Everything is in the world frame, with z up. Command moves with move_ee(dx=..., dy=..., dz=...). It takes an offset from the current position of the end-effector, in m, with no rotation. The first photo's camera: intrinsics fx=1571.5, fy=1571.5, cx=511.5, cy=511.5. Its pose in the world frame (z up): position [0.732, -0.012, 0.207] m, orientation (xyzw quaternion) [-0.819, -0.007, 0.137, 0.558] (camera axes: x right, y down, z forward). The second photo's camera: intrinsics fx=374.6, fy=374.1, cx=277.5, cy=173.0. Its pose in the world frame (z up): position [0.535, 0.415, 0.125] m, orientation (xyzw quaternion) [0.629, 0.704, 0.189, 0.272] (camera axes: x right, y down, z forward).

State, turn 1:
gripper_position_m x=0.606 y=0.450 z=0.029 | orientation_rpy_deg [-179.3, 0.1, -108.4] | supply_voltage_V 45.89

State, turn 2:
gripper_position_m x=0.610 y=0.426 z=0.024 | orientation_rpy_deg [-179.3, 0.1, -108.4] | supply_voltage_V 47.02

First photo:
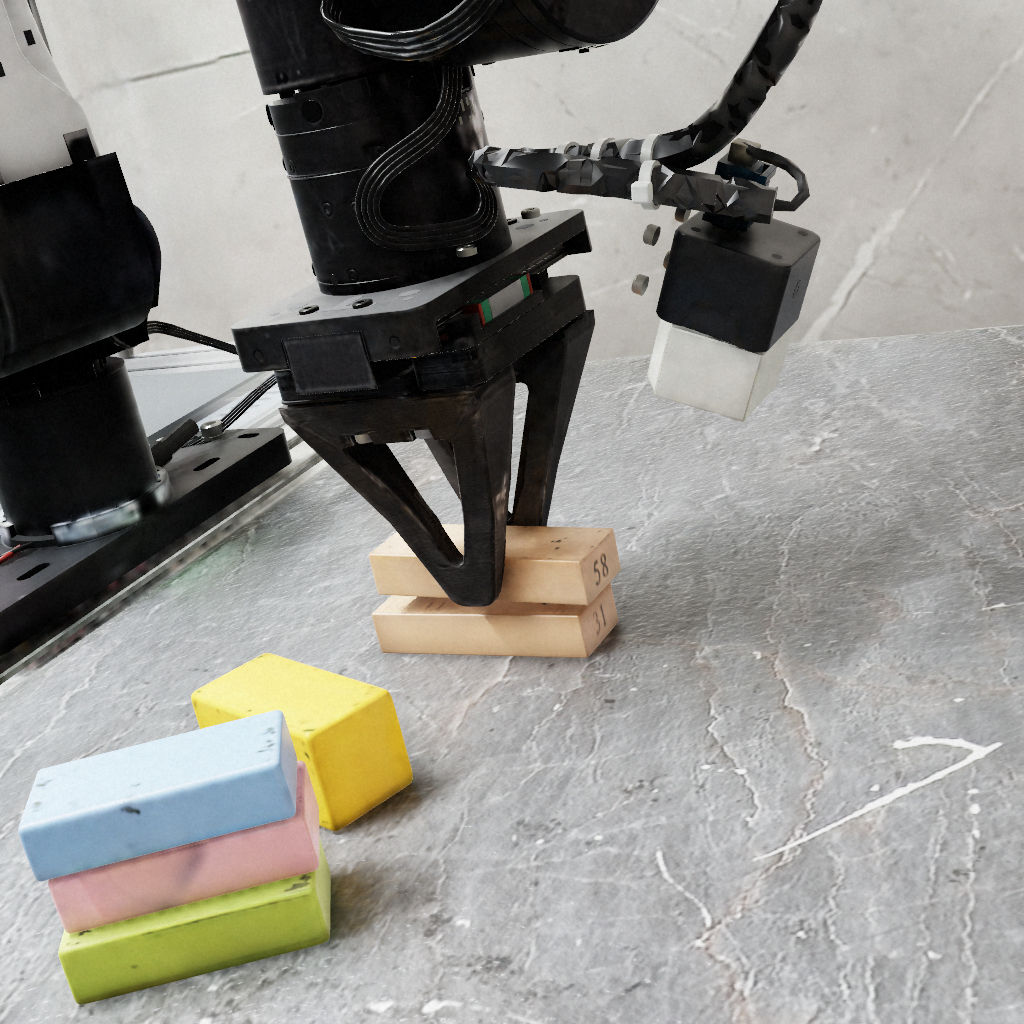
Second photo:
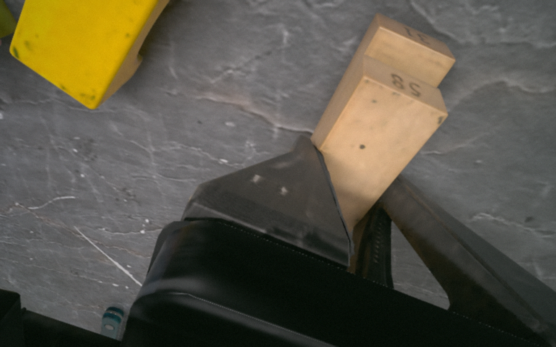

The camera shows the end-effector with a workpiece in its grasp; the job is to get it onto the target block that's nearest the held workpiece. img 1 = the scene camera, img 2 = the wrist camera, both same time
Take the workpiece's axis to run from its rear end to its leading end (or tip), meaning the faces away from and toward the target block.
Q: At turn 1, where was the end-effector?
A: x=0.606 y=0.450 z=0.029

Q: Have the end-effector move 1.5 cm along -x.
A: move_ee(dx=-0.015, dy=0.000, dz=0.000)
